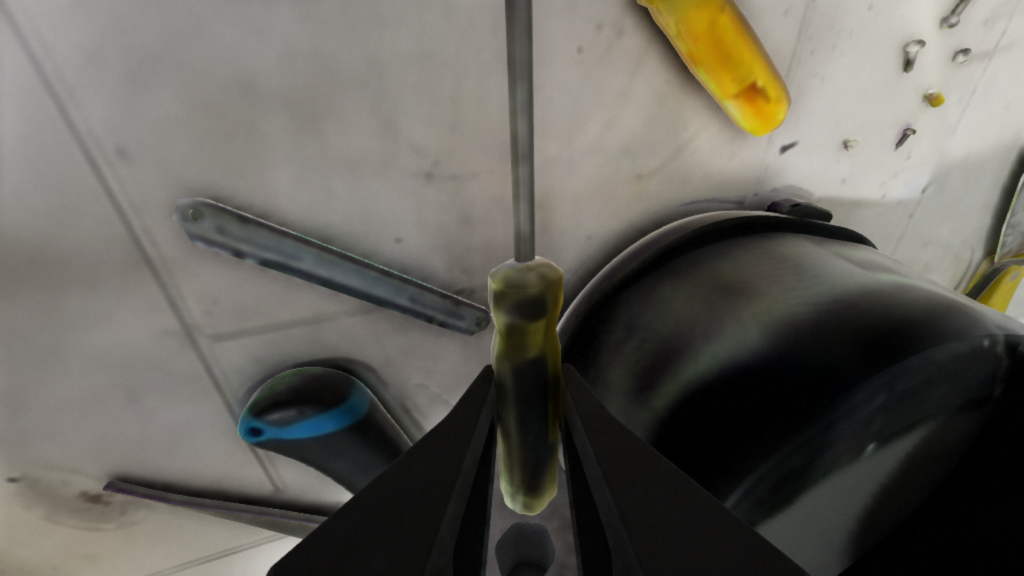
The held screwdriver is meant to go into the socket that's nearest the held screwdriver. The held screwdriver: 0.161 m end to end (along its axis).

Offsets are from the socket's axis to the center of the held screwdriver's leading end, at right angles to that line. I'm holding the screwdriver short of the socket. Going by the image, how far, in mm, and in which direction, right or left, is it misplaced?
2 mm, right
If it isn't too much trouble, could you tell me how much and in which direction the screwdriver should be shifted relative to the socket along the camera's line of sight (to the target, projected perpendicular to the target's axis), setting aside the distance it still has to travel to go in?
1 mm toward the camera
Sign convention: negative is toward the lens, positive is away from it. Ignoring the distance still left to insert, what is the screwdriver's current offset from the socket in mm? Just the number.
1
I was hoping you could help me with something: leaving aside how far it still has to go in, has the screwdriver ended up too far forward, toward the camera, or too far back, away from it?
back
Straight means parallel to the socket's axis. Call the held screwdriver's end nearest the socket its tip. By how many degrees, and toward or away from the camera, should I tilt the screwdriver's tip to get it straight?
4 degrees, away from the camera.
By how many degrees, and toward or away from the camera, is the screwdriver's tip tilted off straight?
4 degrees, toward the camera.
